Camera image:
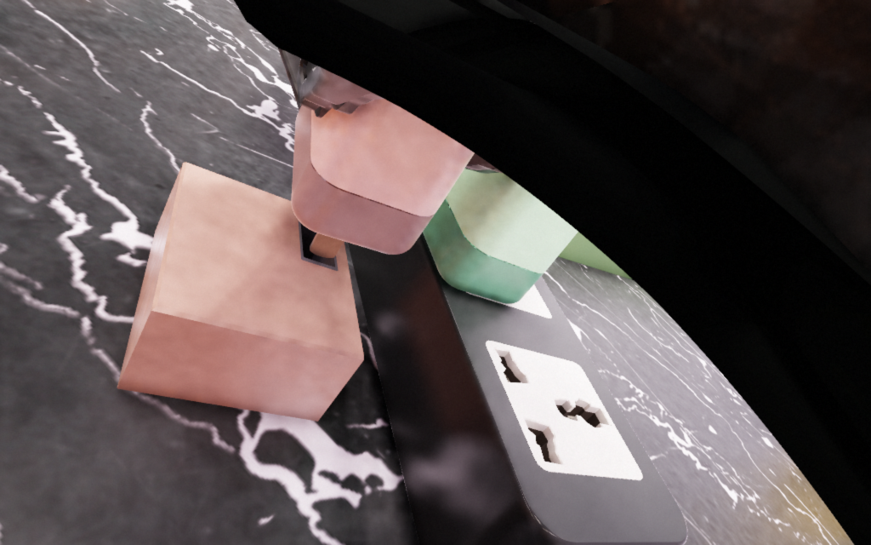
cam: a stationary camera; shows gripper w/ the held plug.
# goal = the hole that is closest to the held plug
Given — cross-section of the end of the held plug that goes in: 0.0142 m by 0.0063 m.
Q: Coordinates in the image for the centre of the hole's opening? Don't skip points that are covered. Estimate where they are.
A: [317, 241]
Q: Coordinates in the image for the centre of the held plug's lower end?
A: [320, 236]
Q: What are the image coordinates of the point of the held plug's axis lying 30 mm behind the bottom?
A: [373, 138]
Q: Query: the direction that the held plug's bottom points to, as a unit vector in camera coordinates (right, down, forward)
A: [-0.50, 0.65, 0.57]
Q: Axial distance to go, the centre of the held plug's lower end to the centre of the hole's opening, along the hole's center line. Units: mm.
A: 1.6 mm
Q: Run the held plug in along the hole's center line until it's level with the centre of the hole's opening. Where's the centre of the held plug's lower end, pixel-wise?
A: [317, 241]
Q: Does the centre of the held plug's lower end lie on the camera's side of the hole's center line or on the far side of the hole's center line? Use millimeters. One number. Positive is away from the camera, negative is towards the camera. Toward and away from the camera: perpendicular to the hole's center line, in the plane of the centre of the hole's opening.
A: 0.0
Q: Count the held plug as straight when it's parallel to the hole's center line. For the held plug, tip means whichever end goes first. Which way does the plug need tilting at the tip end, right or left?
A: Left
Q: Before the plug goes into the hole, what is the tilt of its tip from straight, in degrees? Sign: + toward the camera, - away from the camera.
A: -7°
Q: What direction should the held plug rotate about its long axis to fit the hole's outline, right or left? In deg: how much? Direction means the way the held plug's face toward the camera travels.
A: right, 2°
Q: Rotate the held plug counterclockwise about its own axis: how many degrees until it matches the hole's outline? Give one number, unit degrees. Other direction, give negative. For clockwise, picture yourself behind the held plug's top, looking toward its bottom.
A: 2
